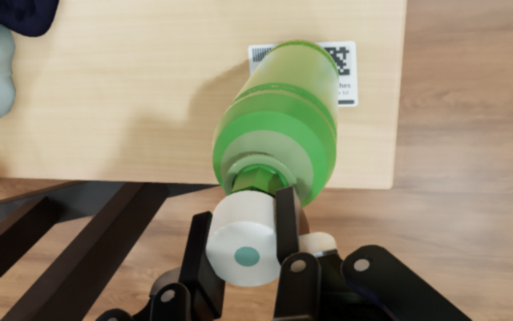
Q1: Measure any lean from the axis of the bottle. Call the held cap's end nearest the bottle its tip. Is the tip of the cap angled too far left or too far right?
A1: Too far left
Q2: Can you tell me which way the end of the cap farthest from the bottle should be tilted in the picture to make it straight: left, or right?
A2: Left
